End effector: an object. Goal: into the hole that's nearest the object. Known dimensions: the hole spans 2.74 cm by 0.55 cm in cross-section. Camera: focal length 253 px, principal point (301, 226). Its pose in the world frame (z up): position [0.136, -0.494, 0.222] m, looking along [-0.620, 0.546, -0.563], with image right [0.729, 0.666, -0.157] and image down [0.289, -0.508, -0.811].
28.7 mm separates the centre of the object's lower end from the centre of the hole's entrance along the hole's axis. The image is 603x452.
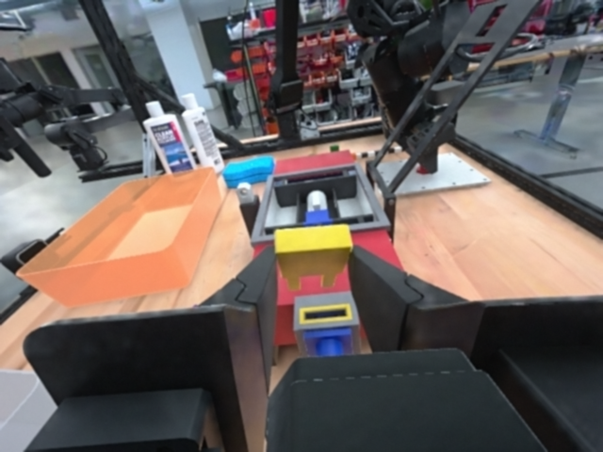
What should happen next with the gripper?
Tilt the object's tail end 5 deg left and 24 deg to the far side, pivoting on its leading end. Turn it 3 deg clockwise, as seen from its tail end. Move the object 5.9 mm right and 1.3 mm to the far side. Then push it straight in.
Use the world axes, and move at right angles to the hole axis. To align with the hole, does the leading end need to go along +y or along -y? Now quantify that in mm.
5.3 mm +y
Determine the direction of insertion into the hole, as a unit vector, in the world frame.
[0.00, 0.00, -1.00]
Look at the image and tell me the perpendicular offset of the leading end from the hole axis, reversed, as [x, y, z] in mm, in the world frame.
[3.0, 5.3, 0.0]
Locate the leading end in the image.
(310, 287)
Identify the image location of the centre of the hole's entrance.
(325, 313)
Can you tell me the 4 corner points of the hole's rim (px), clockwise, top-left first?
(304, 311), (346, 307), (347, 316), (304, 319)
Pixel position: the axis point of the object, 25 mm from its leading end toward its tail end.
(311, 272)
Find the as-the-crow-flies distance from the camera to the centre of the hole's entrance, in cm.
17.9 cm
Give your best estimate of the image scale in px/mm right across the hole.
1.5
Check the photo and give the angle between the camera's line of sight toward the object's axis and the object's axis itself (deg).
18
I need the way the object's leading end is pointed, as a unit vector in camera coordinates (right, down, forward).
[0.02, 0.53, 0.85]
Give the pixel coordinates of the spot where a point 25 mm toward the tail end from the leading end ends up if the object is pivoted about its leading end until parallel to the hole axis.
(304, 256)
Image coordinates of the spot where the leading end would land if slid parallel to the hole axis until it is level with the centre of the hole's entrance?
(316, 317)
